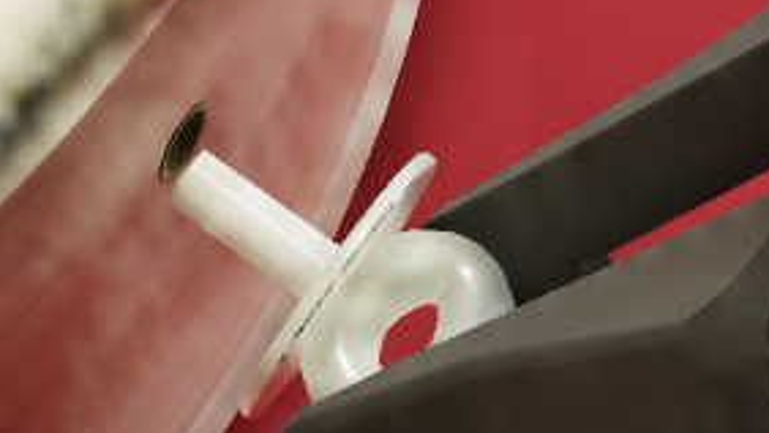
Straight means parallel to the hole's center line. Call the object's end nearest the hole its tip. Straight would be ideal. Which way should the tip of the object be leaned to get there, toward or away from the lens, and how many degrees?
Away from the lens, 9°
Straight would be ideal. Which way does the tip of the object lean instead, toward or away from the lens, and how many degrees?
Toward the lens, 9°
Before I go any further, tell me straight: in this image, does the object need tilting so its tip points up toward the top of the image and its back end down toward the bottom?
No
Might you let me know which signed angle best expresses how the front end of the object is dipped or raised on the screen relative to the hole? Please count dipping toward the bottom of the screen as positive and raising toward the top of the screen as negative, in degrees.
-8°
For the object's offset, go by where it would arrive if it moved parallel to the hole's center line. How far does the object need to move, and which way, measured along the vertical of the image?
2 mm toward the top
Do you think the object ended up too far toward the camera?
Yes
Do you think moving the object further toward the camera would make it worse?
Yes
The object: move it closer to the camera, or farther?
Farther
